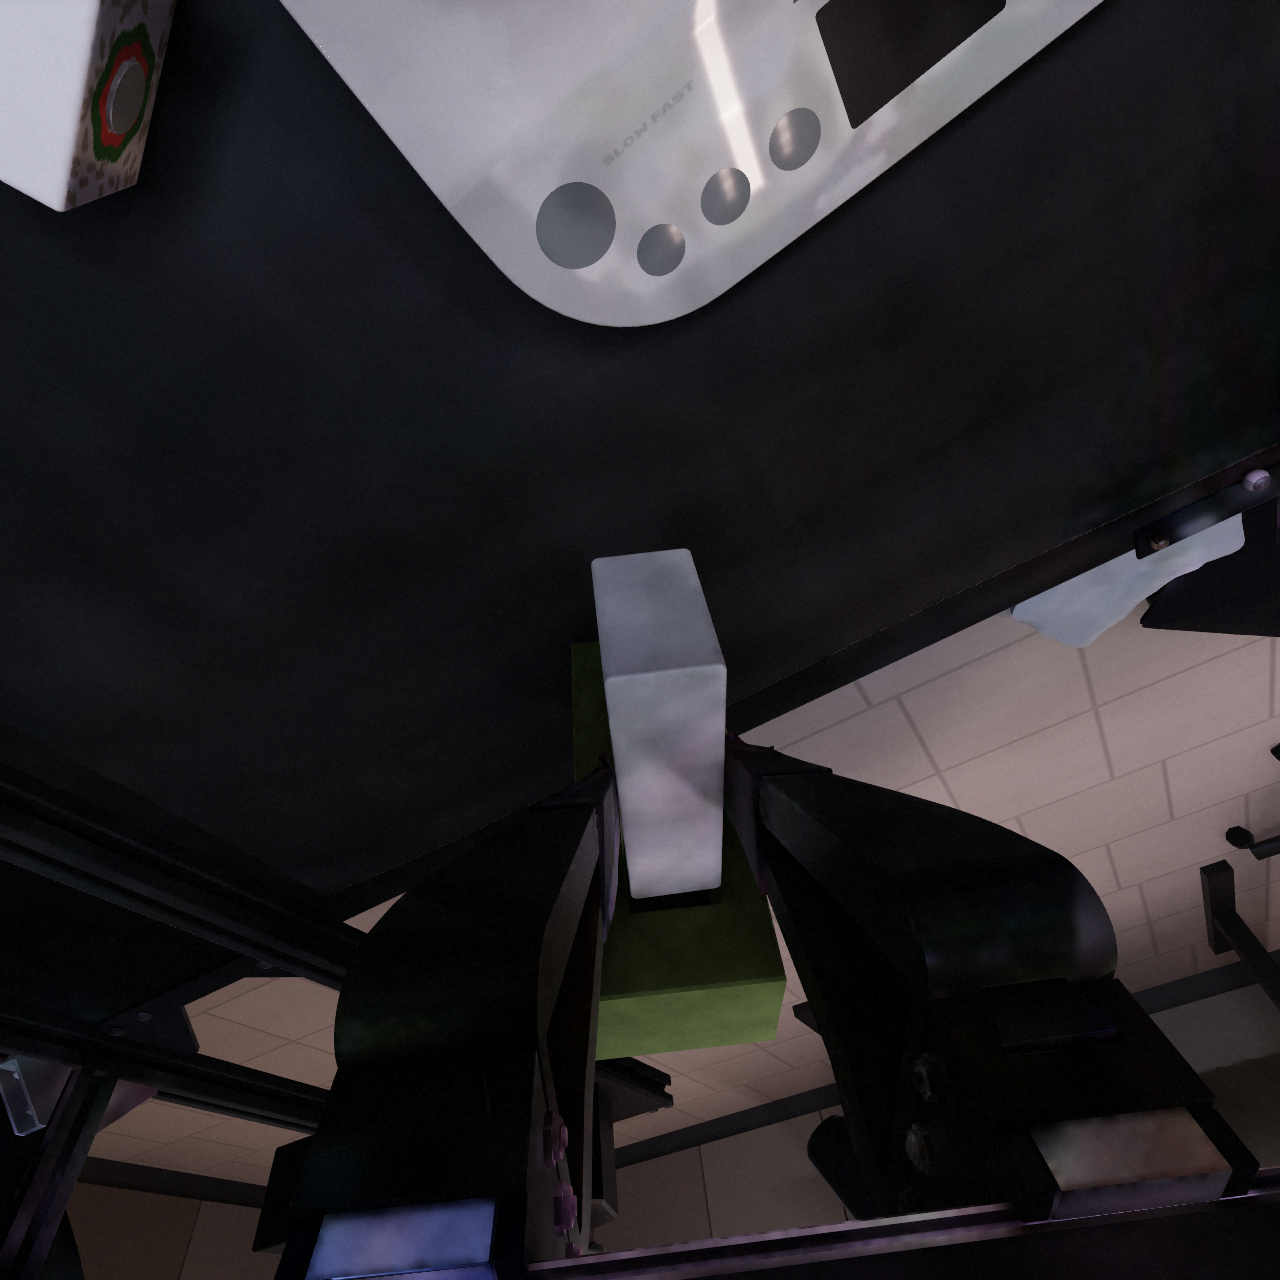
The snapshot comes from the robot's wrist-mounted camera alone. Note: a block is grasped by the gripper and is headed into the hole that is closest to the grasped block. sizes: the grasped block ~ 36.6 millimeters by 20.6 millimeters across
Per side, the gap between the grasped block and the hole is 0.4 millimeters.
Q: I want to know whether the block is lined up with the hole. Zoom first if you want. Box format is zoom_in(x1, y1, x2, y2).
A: zoom_in(390, 540, 830, 980)
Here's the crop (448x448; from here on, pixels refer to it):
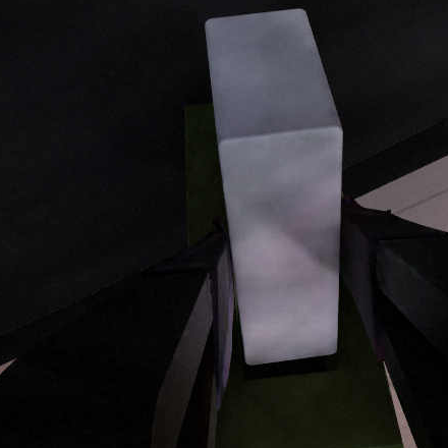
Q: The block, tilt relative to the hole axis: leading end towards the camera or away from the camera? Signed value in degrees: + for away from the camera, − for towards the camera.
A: -1
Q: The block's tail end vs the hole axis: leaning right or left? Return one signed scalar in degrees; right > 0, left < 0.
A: -1
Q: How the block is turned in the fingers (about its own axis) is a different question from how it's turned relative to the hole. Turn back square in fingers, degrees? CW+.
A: +2°
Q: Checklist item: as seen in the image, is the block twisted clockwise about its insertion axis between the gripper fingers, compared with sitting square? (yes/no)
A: No
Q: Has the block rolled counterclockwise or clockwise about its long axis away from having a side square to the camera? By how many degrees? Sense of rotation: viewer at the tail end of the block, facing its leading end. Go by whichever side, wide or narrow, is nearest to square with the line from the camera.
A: Counterclockwise, 5°
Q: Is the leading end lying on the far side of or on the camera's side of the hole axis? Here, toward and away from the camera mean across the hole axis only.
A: Far side
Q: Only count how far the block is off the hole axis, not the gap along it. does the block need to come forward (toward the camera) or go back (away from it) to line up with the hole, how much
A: forward, 2.1 mm
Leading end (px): [280, 291]
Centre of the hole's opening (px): [280, 302]
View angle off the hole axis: 33°
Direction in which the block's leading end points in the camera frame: [0.06, 0.76, 0.64]
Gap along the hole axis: 1.0 mm
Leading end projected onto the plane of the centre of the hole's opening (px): [280, 294]
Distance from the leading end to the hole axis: 2.1 mm
